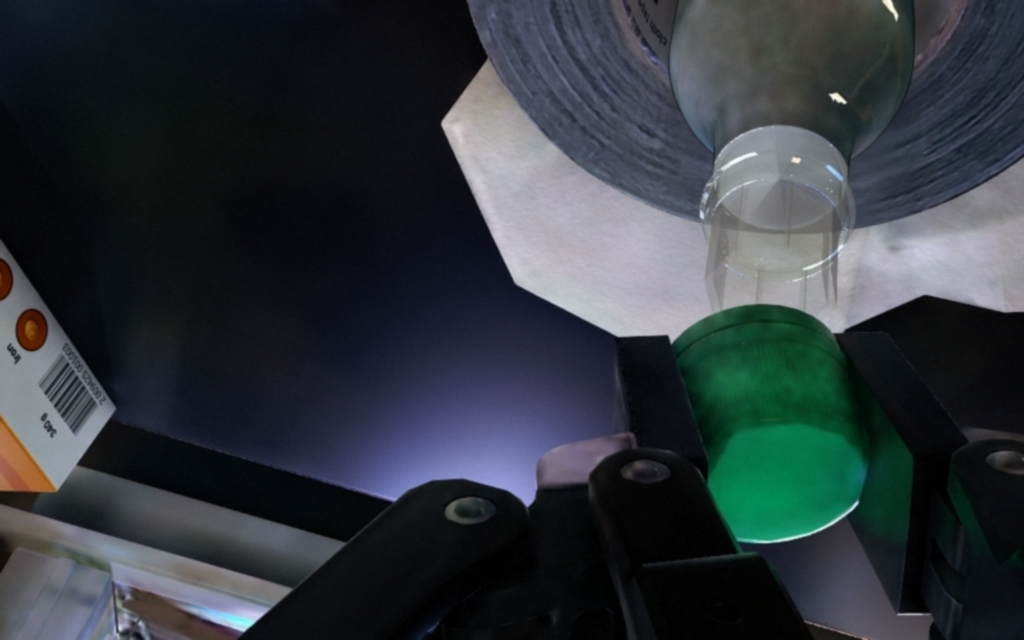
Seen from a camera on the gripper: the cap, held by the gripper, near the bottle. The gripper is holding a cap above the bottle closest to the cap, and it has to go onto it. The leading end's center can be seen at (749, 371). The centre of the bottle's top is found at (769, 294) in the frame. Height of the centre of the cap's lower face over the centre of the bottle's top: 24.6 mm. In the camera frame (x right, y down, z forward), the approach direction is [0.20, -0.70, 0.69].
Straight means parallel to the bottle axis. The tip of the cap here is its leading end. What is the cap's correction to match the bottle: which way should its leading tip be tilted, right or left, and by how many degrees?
Right, 12 degrees

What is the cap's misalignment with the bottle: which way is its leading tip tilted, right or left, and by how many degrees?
Left, 12 degrees

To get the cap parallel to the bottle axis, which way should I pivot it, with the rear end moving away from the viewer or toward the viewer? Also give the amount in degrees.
away, 2°

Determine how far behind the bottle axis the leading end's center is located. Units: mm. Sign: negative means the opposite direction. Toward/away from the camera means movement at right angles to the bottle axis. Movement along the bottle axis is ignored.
-8.2

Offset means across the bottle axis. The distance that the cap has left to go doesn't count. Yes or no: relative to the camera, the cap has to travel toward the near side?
No

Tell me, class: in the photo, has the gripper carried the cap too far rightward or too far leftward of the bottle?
It has carried it too far leftward.
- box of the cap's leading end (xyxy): [658, 303, 841, 432]
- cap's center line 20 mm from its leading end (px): (773, 481)
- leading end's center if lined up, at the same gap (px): (760, 411)
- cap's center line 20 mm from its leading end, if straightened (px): (738, 484)
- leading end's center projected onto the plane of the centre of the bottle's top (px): (760, 254)
